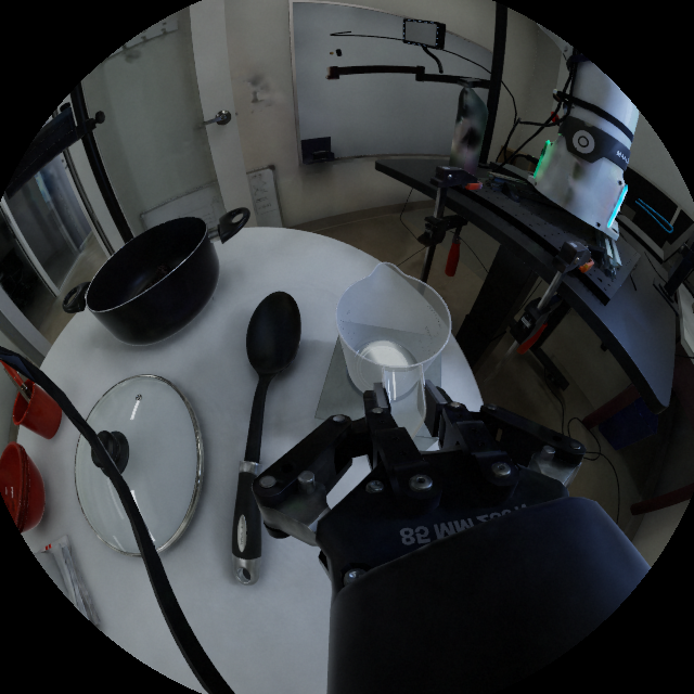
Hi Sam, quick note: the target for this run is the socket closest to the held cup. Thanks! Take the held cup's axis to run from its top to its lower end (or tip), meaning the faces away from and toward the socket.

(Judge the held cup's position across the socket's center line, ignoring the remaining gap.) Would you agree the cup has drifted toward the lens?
Yes
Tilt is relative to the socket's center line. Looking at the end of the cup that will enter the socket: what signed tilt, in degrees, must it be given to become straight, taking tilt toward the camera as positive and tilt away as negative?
5.2°
